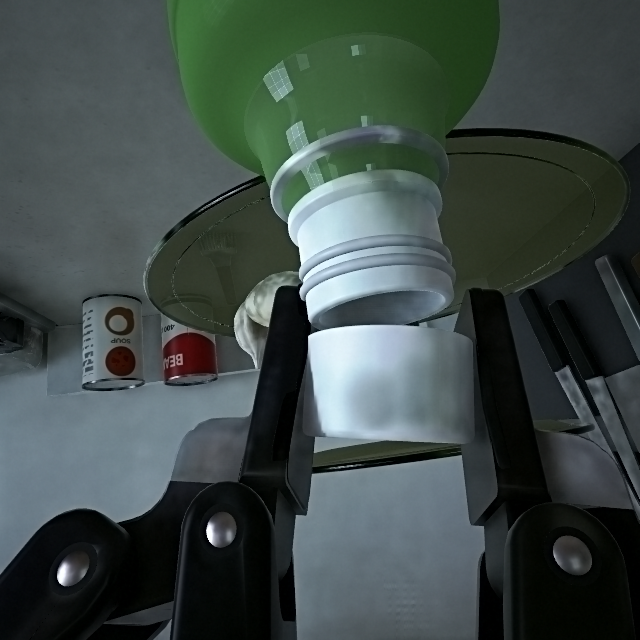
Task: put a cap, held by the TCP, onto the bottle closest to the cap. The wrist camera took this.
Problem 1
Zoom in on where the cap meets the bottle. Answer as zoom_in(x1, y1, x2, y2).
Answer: zoom_in(220, 230, 490, 500)
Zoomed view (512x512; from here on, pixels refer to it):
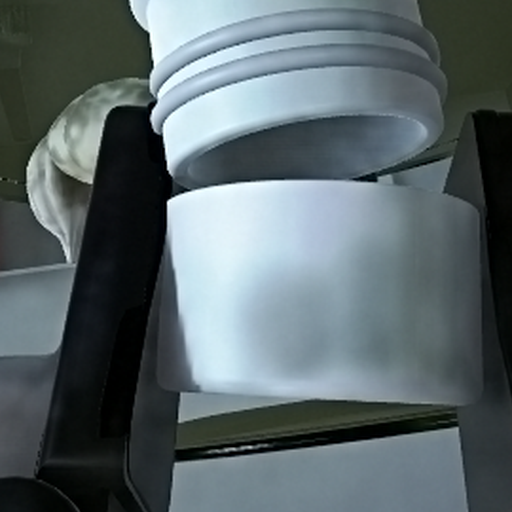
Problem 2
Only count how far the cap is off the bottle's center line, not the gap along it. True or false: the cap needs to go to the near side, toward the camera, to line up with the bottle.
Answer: True
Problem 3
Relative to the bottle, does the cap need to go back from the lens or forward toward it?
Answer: Forward toward the lens, 4.3 mm.
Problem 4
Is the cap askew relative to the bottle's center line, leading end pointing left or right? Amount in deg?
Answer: 11 degrees right
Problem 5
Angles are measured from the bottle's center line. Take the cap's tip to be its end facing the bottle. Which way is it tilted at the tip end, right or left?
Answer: right
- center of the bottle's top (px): (305, 159)
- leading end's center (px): (315, 216)
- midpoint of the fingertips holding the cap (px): (313, 163)
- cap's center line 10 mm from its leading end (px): (314, 320)
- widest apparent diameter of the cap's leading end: 317 px
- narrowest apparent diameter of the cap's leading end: 64 px
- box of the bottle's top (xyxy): [170, 108, 445, 197]
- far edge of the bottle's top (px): (311, 190)
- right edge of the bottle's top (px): (446, 132)
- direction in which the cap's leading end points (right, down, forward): [0.05, -0.97, 0.25]
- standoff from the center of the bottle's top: 4.6 mm
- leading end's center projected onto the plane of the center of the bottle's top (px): (307, 170)
